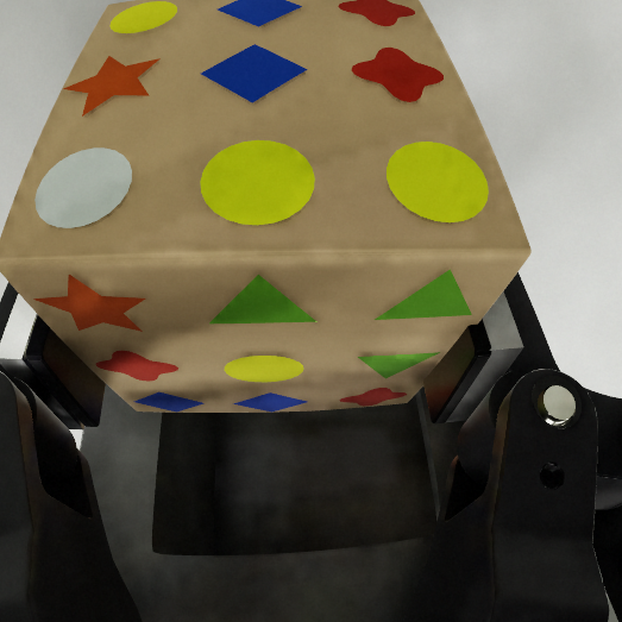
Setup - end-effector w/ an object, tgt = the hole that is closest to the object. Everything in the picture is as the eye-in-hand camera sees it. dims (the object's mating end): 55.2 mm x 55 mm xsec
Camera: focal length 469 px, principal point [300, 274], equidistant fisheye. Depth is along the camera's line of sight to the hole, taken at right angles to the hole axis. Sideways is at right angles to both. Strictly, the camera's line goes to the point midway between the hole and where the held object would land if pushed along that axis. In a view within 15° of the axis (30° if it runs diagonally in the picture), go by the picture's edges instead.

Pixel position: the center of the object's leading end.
[271, 290]
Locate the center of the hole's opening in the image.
[282, 415]
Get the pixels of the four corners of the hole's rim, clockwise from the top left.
[173, 325], [396, 282], [445, 533], [150, 554]
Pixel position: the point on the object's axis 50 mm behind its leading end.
[254, 101]
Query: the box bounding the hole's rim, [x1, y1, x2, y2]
[150, 282, 445, 554]
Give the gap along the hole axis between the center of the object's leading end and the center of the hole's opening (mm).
13.8 mm
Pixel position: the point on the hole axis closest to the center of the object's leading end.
[261, 387]
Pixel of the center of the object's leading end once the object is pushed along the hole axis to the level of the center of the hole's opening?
[289, 325]
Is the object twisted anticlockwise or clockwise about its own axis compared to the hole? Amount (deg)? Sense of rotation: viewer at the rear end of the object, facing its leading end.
Clockwise, 1 deg
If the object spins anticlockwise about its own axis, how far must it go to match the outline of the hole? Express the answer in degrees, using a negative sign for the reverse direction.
1
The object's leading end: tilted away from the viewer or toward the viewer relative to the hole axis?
Away
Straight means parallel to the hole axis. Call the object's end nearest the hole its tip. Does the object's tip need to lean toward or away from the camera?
It needs to lean toward the camera.
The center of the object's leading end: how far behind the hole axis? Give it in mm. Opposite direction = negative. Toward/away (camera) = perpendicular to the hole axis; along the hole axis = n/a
19.9
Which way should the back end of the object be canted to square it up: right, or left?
It should be canted left.
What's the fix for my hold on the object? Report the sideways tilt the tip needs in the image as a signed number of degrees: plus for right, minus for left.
8°
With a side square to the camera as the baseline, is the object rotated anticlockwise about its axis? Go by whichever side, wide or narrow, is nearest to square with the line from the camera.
No
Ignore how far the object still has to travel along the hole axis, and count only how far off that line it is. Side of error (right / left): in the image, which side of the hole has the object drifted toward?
Right
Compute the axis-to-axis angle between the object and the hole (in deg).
18 deg
